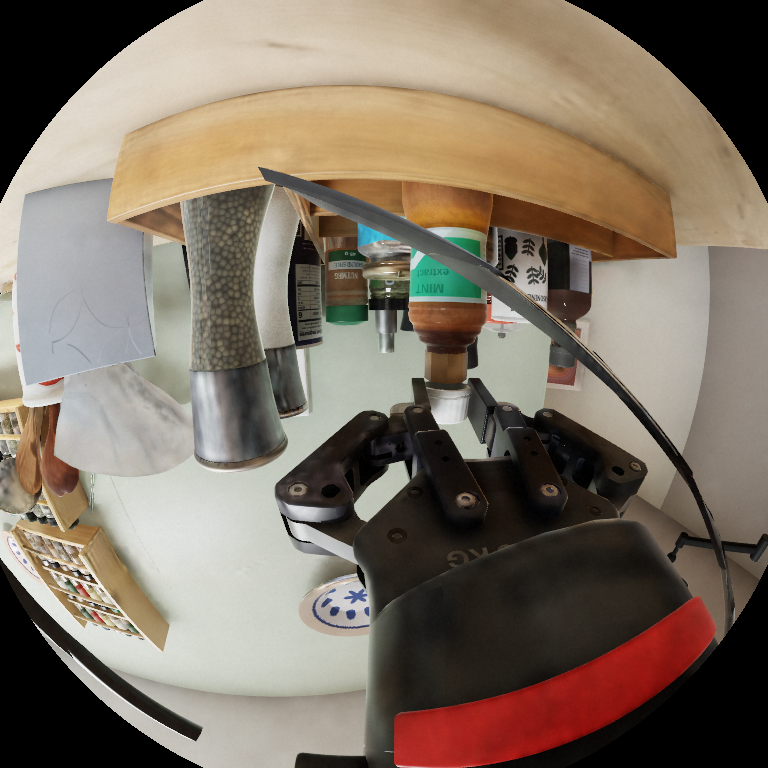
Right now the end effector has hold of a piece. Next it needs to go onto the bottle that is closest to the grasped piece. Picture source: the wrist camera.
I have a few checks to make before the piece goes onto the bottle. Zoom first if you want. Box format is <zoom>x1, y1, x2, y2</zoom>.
<zoom>390, 350, 490, 450</zoom>
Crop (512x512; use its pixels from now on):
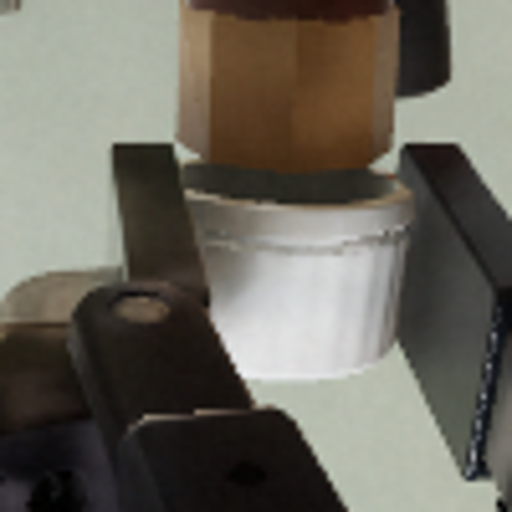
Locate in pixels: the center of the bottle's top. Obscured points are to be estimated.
(284, 145)
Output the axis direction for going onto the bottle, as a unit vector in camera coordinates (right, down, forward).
[-0.01, -0.97, -0.26]
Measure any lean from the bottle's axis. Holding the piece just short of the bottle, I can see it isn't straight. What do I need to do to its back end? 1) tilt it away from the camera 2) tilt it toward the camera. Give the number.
1
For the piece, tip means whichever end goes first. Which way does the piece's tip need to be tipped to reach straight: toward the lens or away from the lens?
Toward the lens, by 3.7°.
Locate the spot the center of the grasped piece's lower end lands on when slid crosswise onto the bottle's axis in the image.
(283, 171)
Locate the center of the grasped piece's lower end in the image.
(283, 179)
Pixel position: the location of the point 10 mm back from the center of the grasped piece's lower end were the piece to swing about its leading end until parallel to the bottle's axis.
(279, 264)
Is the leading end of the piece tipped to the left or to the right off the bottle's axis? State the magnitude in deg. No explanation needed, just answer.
0.2° right
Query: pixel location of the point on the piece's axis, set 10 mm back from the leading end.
(278, 265)
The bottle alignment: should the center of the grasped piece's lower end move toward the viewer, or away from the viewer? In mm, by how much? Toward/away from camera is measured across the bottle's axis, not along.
Unclear from this view: probably between 2.0 mm toward and 9.0 mm away. A closer look or another angle would help.
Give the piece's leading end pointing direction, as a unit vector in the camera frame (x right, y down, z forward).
[0.01, -0.98, -0.20]
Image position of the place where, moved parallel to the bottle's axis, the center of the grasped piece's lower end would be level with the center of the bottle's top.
(284, 152)
